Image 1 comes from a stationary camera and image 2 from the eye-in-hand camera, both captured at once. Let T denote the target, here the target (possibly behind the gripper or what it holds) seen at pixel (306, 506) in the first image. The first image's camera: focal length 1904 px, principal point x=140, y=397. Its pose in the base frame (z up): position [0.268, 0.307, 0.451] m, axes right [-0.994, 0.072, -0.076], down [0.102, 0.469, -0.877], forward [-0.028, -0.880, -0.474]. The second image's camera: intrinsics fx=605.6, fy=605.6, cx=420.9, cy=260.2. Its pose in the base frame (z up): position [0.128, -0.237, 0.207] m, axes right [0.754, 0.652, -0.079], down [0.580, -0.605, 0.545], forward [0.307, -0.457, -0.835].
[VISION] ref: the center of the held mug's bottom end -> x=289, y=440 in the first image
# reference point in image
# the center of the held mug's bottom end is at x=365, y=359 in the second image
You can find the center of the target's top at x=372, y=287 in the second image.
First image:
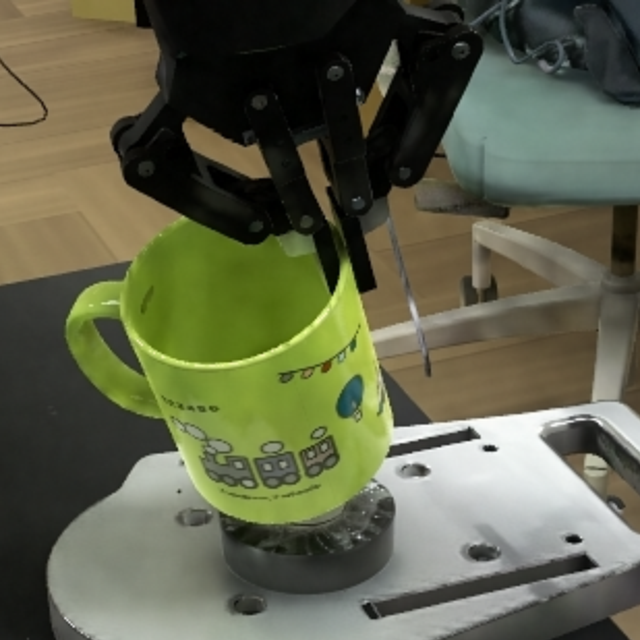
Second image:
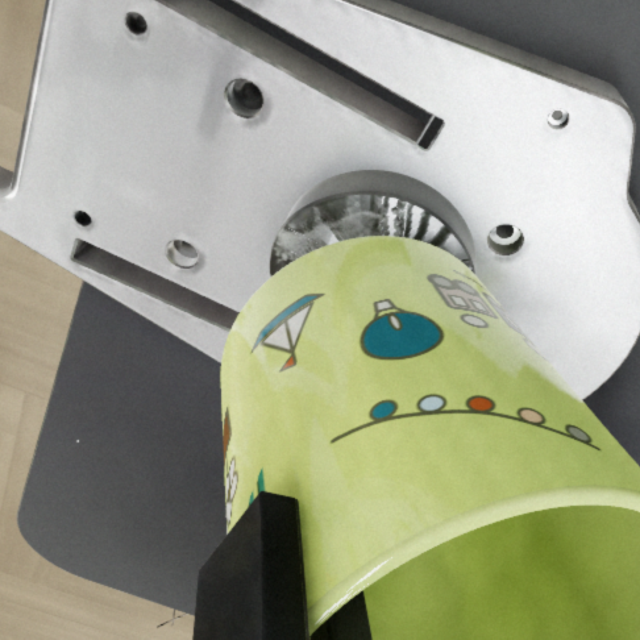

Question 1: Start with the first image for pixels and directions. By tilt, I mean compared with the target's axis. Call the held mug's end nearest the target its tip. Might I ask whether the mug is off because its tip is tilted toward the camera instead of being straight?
No
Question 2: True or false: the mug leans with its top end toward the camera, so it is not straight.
True
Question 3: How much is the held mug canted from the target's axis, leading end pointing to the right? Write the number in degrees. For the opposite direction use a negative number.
10.9
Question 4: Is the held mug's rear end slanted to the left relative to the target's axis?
yes
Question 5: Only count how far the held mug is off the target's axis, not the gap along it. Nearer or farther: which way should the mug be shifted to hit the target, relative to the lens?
Nearer
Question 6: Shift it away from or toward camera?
Toward
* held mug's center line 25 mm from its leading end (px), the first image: x=275, y=401
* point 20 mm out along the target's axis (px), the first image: x=304, y=463
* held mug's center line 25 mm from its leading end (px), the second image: x=387, y=412
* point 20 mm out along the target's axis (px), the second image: x=363, y=324
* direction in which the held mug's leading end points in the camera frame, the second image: [-0.31, -0.44, 0.84]
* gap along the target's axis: 29.6 mm
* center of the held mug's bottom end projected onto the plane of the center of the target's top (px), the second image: x=379, y=300
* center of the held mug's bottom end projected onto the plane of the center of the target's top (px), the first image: x=292, y=503
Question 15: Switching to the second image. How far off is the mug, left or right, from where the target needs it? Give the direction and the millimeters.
3.3 mm right
